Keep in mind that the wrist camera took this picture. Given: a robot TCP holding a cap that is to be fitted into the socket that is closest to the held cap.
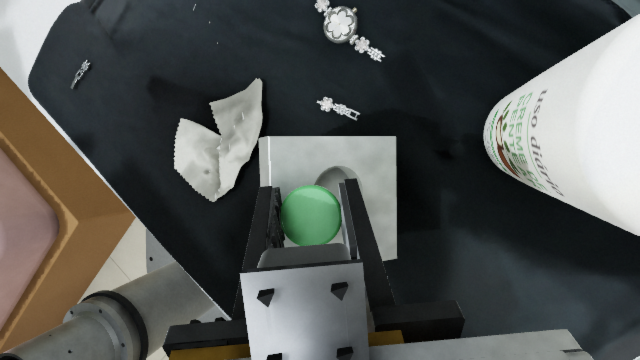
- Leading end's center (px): (312, 212)
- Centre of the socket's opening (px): (338, 193)
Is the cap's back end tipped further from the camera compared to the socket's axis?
No
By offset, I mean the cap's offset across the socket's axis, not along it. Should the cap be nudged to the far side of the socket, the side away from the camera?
Yes
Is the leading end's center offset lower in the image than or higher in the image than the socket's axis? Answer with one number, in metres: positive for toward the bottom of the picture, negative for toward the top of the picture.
0.0153
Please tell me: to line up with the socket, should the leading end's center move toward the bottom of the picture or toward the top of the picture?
Up
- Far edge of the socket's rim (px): (361, 200)
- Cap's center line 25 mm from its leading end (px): (310, 216)
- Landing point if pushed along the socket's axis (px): (305, 210)
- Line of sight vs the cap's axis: 5°
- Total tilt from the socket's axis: 25°
